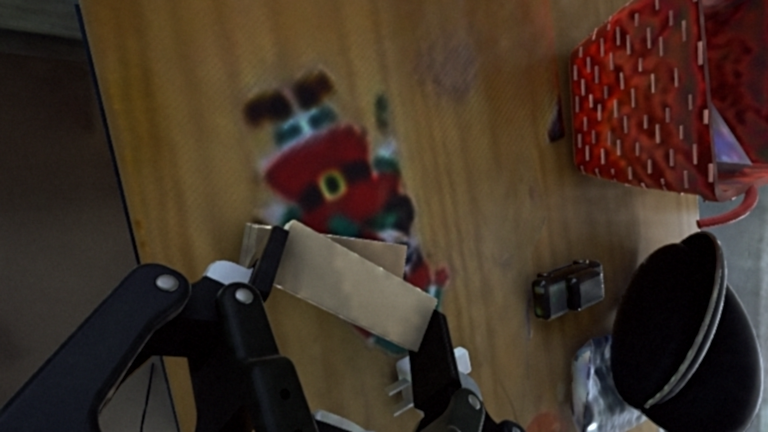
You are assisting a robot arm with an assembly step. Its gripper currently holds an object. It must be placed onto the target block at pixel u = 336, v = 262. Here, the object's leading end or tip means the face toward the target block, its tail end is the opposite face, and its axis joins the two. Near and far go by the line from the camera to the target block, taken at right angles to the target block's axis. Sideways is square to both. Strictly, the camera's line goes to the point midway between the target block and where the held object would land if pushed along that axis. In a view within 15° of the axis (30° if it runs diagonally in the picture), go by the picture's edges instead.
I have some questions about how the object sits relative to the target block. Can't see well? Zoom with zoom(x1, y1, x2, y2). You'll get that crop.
zoom(180, 130, 460, 410)
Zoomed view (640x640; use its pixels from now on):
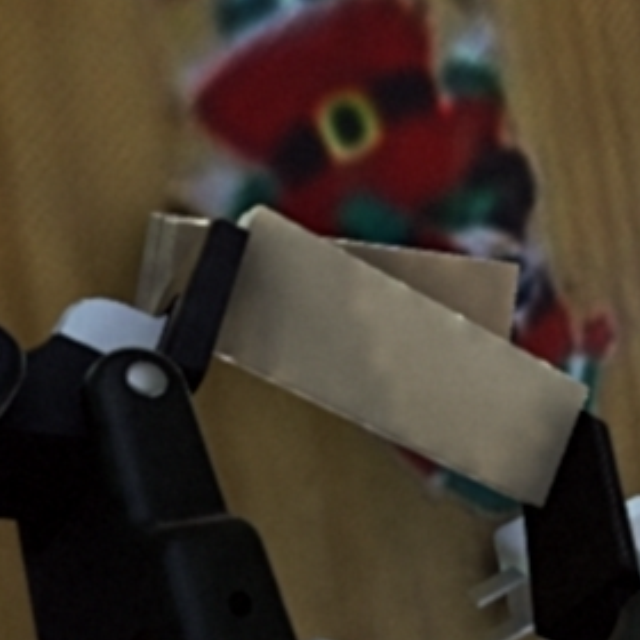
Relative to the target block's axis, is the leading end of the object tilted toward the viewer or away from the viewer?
away
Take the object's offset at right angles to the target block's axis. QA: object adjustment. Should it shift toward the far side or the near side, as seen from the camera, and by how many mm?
Near side, 6.6 mm
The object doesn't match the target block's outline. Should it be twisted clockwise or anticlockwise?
anticlockwise
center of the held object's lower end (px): [383, 362]
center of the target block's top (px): [358, 303]
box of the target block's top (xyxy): [152, 217, 521, 372]
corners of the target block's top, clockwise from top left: [174, 217], [521, 263], [507, 372], [152, 353]
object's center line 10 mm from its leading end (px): [402, 364]
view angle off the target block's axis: 23°
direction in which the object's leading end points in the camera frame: [-0.44, 0.14, 0.89]
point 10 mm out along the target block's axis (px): [377, 309]
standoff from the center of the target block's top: 7.7 mm
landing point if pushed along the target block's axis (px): [368, 355]
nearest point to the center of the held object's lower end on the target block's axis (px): [372, 308]
